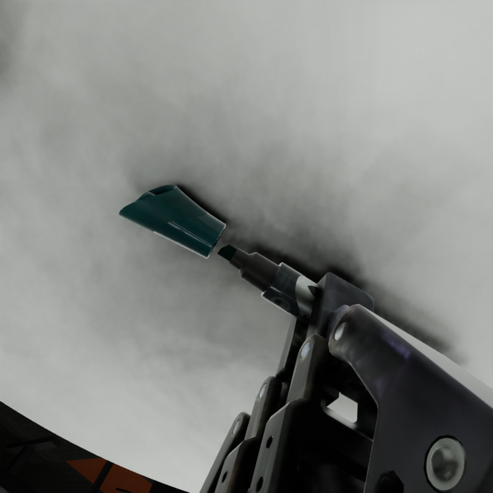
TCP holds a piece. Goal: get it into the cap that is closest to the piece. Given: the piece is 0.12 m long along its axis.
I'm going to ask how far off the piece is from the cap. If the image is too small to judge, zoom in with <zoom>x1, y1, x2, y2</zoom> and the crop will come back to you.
<zoom>200, 180, 300, 280</zoom>
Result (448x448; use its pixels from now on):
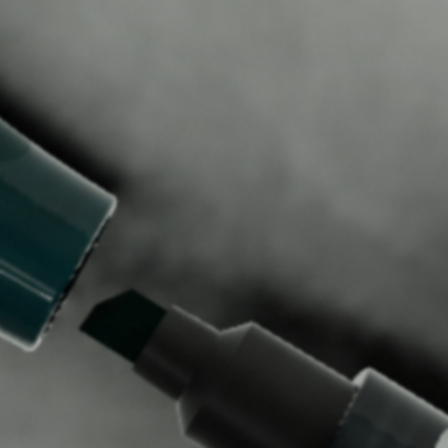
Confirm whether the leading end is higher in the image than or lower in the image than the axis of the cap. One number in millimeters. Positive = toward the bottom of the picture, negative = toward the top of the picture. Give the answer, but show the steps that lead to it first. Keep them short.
Leading end at (91, 307), cap at (75, 276)
Gap along the axis ≈ 2.8 mm
Pushed straight in, it lands at (65, 292)
Its miss has a component of 19.7 px toward the bottom of the picture
Scale that way ≈ 10.85 px/mm
Offset = 19.7 / 10.85 = 1.8 mm
Final answer: 1.8
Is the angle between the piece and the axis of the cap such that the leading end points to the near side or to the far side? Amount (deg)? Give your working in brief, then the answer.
If it were straight, the piece would be seen about 89° from end-on
It's seen about 86° from end-on
Its tail end leans 89 - 86 = 3° to the near side, so its leading end points to the far side
Final answer: 3° to the far side
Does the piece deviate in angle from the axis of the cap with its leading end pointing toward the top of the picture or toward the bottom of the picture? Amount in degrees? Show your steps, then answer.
Leading end at (91, 307)
10 mm back along its center line: (184, 365)
If it were straight, that would be at (187, 360)
The difference has a component of 5.3 px toward the bottom of the picture
At about 10.94 px/mm, that's 5.3 / 10.94 = 0.5 mm
Its tail end leans asin(0.5 / 10) = 3° that way, so its leading end points toward the top of the picture
Final answer: 3° up
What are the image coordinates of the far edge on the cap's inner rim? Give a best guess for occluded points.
(77, 277)
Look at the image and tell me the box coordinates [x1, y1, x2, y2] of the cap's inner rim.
[40, 212, 111, 339]
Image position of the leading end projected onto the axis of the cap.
(101, 290)
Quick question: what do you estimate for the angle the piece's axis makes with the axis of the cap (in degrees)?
4
